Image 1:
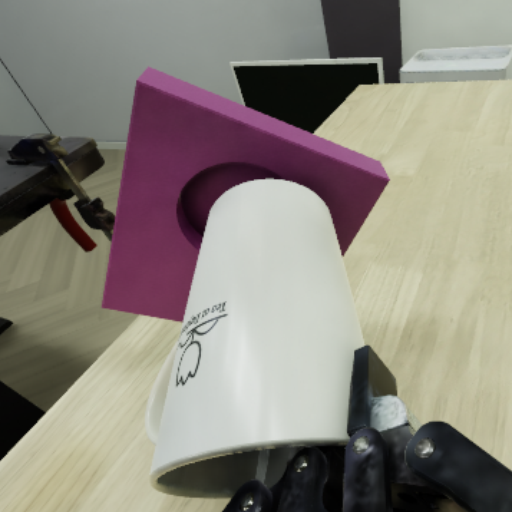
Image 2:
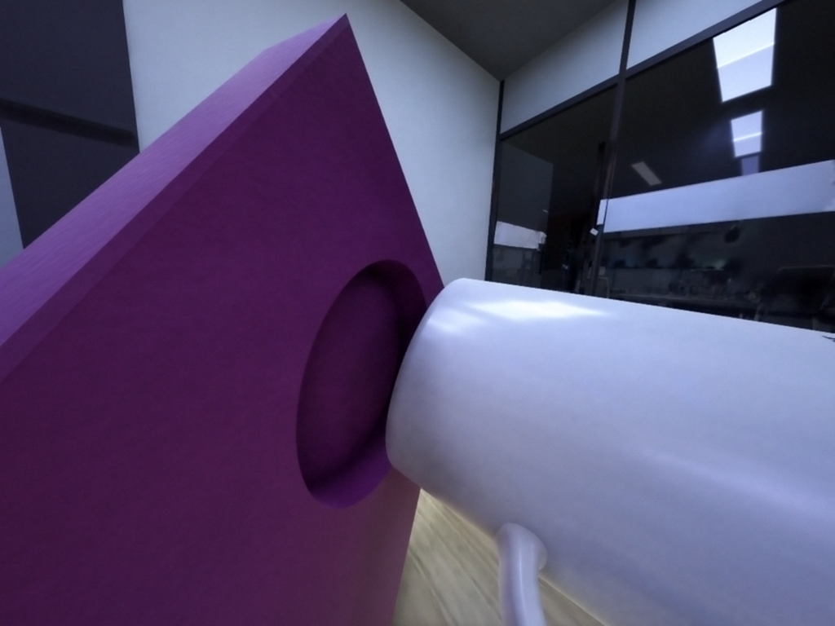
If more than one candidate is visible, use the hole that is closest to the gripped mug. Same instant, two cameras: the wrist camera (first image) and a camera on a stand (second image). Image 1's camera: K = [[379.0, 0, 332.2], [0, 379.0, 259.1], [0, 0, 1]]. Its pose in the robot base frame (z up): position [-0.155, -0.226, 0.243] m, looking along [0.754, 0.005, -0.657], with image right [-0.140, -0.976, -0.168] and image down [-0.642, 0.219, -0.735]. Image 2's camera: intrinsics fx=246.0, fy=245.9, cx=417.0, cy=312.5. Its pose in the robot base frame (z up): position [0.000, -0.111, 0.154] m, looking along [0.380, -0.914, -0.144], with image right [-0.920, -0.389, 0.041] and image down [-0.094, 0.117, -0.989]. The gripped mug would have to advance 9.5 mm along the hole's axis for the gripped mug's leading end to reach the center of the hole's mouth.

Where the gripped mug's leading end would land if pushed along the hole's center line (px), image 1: (271, 214)
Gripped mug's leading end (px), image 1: (272, 223)
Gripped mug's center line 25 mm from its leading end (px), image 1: (272, 257)
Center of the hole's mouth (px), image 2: (389, 373)
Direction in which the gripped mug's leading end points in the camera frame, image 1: [-0.10, -0.78, 0.62]
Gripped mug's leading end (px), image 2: (435, 366)

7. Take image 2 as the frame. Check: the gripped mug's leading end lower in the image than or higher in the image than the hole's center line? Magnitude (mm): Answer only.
5.3 mm higher

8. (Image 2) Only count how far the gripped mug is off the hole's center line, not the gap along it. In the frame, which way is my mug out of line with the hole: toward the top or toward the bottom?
top
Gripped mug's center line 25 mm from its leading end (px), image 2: (502, 394)

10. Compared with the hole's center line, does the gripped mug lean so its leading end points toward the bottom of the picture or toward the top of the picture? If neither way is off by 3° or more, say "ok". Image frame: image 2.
Up

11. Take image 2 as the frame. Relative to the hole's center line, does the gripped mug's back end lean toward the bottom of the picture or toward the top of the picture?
Down
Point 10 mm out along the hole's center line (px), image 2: (418, 379)
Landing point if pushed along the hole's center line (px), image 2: (412, 362)

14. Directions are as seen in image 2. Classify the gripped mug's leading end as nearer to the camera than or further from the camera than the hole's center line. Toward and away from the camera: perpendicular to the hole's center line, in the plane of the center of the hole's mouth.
Further
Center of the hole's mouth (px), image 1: (241, 218)
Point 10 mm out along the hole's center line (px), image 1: (240, 228)
